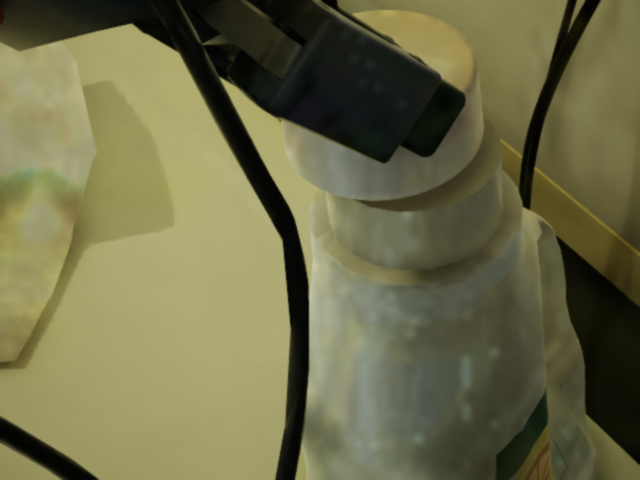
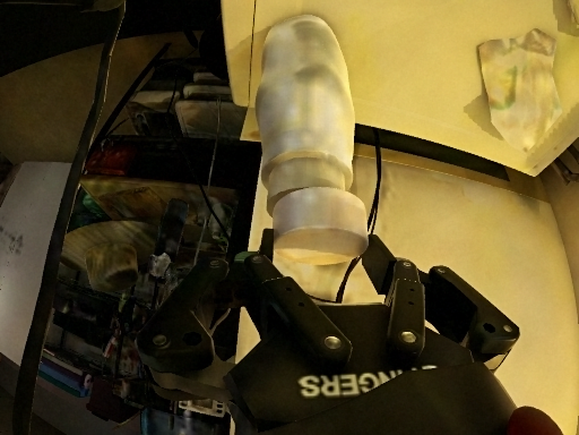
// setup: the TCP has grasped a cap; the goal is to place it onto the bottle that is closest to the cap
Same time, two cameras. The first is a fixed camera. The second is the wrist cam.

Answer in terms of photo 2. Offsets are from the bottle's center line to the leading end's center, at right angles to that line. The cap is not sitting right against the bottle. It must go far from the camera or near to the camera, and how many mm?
Far from the camera, by 2.9 mm.

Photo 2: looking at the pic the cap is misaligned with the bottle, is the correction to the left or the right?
to the left

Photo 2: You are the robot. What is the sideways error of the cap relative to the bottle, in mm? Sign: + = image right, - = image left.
+8.7 mm

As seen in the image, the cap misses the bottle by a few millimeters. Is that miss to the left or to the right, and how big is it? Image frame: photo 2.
To the right, 8.7 mm
